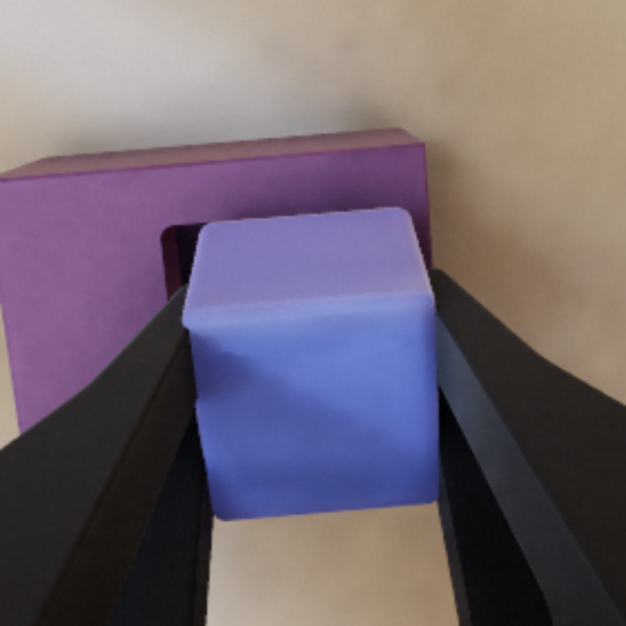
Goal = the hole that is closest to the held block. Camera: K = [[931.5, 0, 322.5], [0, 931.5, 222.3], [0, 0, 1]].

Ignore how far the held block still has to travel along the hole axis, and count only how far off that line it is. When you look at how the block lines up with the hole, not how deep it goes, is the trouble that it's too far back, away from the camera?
No

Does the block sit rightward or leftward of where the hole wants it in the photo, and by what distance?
Rightward, 5 mm

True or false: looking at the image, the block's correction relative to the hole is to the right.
False

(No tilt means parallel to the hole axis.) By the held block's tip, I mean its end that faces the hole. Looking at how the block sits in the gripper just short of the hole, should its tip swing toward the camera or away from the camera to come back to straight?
Its tip should swing 15° away from the camera.

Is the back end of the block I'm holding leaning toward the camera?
No.
